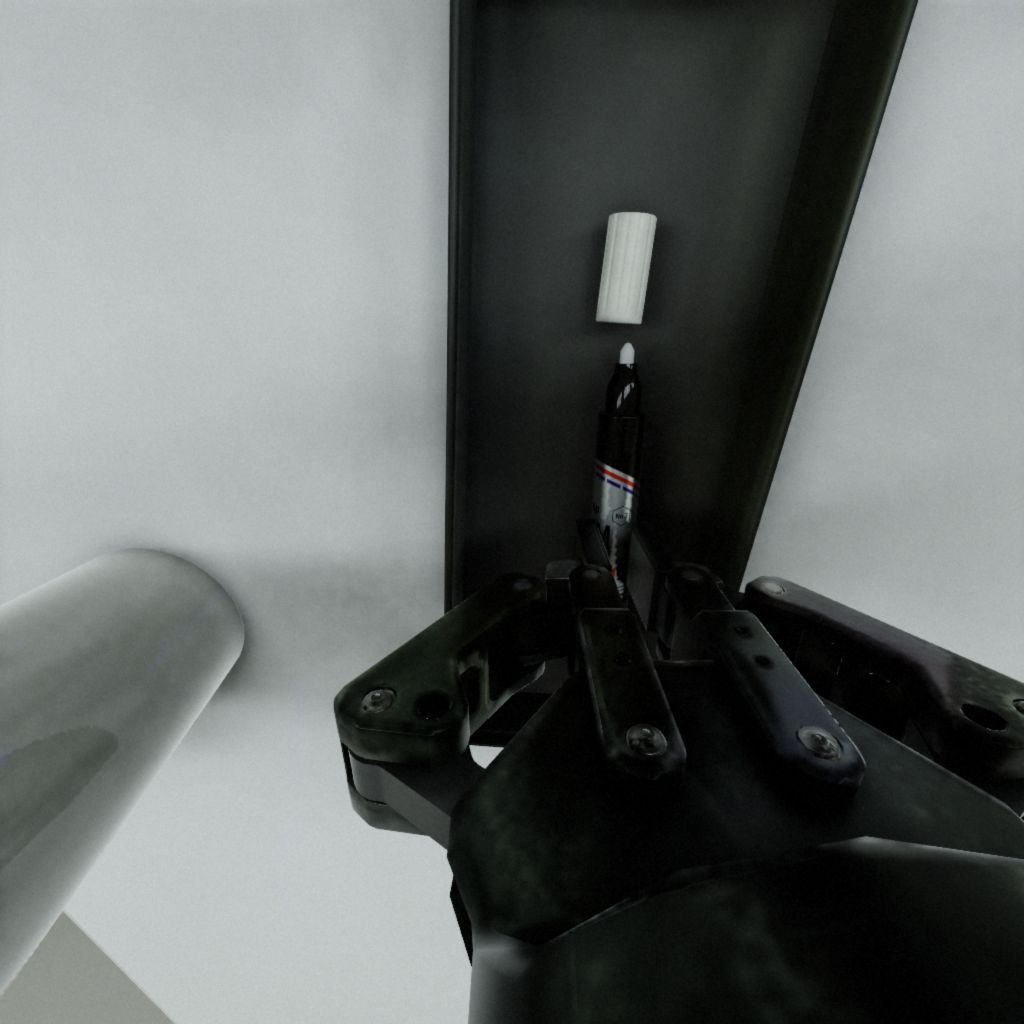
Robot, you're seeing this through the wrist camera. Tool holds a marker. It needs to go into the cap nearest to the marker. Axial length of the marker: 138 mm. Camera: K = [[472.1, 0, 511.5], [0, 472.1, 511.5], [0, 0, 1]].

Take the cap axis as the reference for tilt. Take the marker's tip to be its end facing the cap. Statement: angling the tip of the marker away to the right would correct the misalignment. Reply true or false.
true
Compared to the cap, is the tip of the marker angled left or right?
Left.
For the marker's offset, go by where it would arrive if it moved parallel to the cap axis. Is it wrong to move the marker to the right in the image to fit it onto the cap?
Yes
